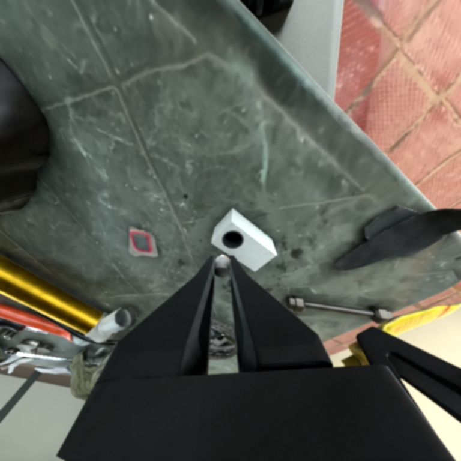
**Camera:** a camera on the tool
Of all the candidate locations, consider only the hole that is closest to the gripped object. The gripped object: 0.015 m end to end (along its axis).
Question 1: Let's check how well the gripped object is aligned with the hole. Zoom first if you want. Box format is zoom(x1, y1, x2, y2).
zoom(170, 210, 270, 310)
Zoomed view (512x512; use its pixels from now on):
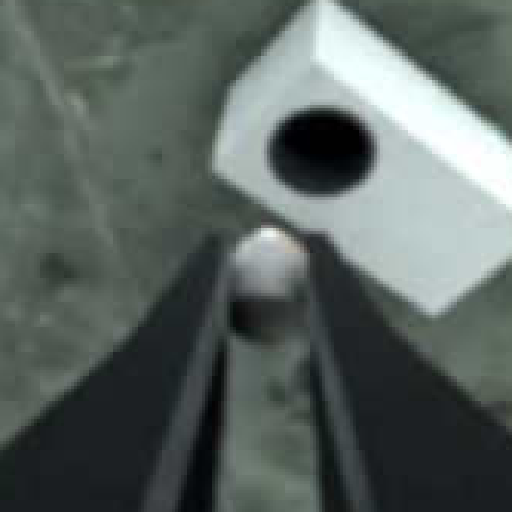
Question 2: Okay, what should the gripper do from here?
Shift the gripped object 7.0 mm to the right and 7.9 mm nearer to the camera. Then guide it straight in.
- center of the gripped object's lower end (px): [270, 248]
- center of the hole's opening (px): [321, 153]
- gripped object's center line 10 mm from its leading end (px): [264, 294]
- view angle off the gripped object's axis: 43°
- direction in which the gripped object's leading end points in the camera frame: [0.04, -0.54, 0.84]
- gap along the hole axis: 16.4 mm
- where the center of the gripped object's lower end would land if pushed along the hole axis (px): [278, 185]
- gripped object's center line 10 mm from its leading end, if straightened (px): [264, 293]
